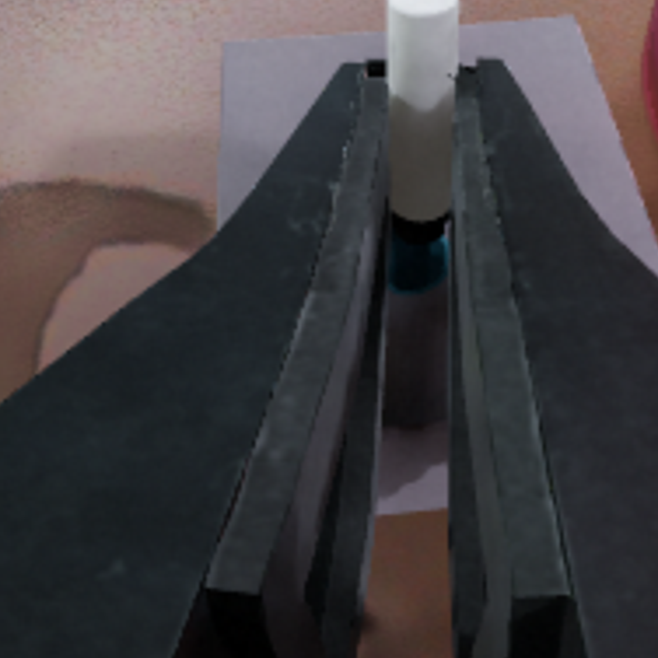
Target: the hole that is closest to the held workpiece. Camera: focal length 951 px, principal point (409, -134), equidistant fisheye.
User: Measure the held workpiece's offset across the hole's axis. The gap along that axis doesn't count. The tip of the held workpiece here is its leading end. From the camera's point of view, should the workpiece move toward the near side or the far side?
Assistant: Toward the far side.
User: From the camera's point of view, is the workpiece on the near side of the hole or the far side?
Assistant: The near side.
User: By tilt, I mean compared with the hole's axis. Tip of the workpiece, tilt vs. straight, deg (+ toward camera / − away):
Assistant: 12.9°
